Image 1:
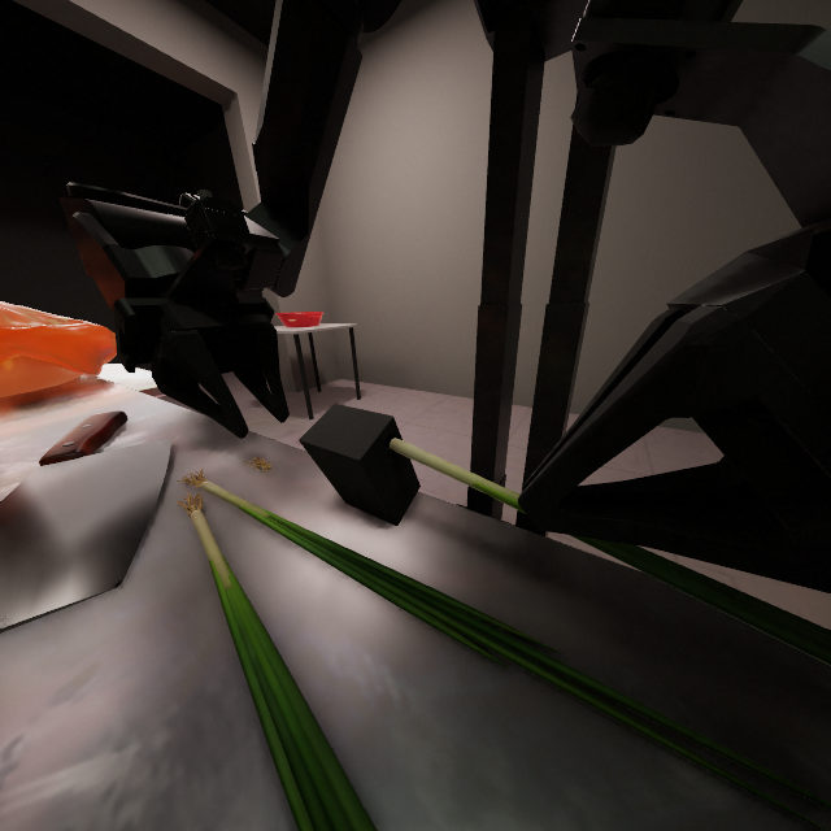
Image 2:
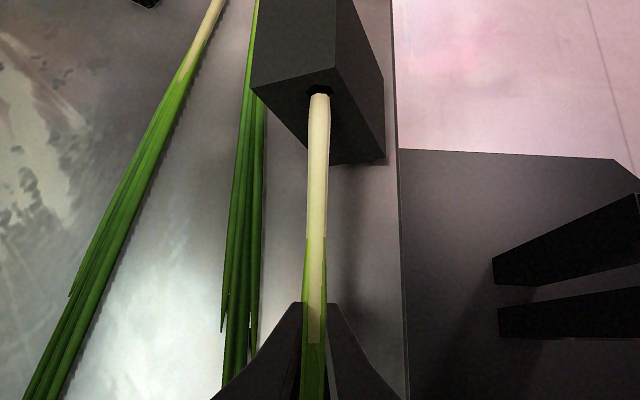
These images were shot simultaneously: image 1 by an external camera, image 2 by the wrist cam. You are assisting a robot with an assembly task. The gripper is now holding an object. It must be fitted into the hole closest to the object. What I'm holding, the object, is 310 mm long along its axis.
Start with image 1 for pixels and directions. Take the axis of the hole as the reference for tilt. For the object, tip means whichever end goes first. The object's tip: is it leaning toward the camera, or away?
toward

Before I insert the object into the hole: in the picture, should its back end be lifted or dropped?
Lifted

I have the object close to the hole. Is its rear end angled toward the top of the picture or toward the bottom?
Bottom

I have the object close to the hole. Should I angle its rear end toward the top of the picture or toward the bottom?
Top
